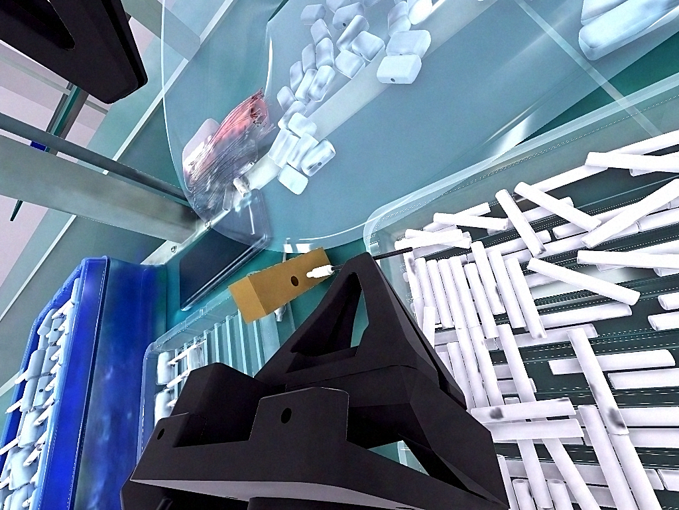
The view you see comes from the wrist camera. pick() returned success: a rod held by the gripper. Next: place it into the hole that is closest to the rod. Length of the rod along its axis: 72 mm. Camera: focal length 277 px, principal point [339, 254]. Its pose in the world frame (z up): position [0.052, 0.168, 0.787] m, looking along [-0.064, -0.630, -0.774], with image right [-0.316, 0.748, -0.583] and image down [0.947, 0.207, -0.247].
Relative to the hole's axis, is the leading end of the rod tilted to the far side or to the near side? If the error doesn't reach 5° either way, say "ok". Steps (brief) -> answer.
If it were straight, the rod would be seen about 54° from end-on
It's seen about 45° from end-on
Its tail end leans 54 - 45 = 9° to the near side, so its leading end points to the far side
=> Far side
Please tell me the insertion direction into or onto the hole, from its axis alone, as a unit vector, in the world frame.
[0.58, -0.82, 0.00]
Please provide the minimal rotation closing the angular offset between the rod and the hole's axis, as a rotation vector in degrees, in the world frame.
[-4, -3, 11]
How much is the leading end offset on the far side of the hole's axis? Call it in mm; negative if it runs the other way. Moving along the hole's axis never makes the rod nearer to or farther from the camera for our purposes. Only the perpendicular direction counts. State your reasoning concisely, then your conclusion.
Leading end at [308, 275], hole at [294, 281]
Gap along the axis ≈ 6.9 mm
Pushed straight in, it lands at [300, 278]
Its miss has a component of 5.9 px to the far side
Scale that way ≈ 1.0 px/mm
Offset = 5.9 / 1.0 = 5.9 mm
=> +5.9
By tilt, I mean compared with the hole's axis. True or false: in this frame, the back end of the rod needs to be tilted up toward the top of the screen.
True
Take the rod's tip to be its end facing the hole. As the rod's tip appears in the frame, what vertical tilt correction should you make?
Tip tilted down
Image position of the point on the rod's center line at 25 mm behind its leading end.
[337, 267]
